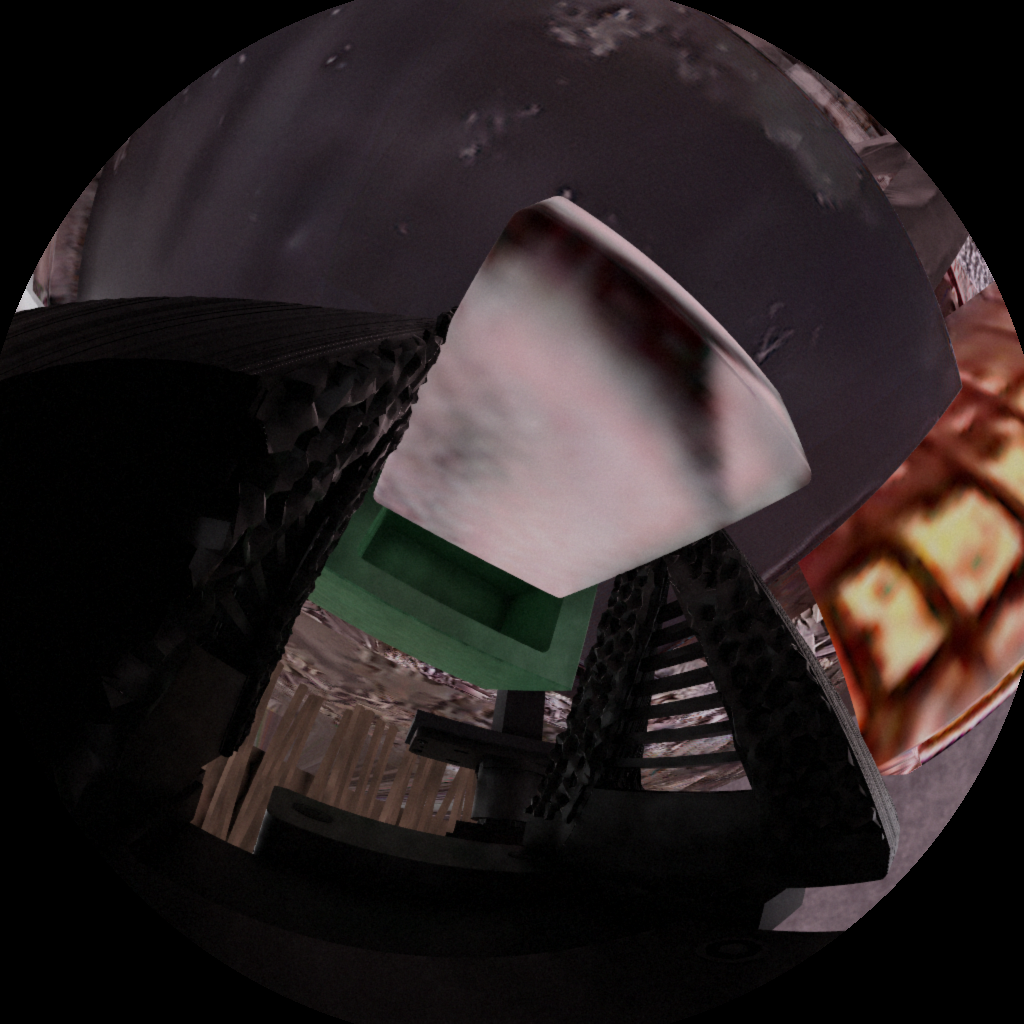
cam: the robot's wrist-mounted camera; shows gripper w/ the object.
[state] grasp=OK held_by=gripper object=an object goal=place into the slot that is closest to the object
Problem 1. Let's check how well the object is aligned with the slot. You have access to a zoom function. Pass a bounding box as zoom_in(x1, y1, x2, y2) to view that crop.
zoom_in(270, 190, 840, 760)
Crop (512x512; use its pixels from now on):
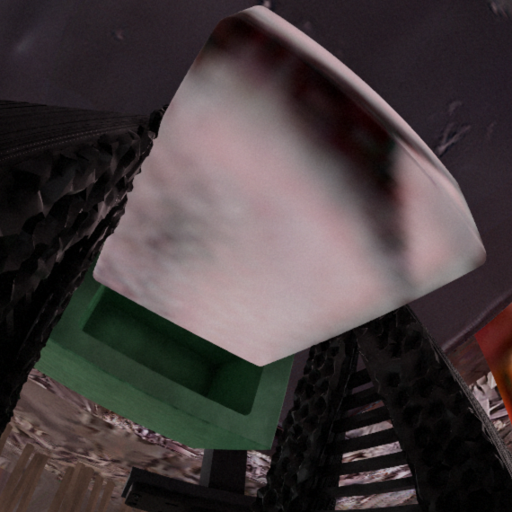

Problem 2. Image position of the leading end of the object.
(193, 293)

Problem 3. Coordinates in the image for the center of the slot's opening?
(184, 336)

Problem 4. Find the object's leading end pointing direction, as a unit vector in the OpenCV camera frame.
[-0.48, 0.40, 0.78]

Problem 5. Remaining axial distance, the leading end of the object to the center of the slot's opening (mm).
9.6 mm

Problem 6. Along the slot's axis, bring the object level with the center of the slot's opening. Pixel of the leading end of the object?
(180, 305)

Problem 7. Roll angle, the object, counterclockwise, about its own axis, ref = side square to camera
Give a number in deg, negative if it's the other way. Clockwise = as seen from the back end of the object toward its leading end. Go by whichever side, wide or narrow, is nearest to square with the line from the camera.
22

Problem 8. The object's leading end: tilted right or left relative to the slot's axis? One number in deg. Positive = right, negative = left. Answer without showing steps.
-1

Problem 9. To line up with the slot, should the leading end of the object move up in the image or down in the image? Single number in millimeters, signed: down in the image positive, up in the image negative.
9.9

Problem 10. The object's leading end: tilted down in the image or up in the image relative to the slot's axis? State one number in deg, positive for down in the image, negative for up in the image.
1

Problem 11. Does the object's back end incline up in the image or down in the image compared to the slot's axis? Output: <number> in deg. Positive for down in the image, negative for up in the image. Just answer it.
-1

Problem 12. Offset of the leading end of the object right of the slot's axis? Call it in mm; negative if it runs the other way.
-1.7

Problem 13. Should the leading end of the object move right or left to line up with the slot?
Right

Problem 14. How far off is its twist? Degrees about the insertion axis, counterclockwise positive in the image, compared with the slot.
+3
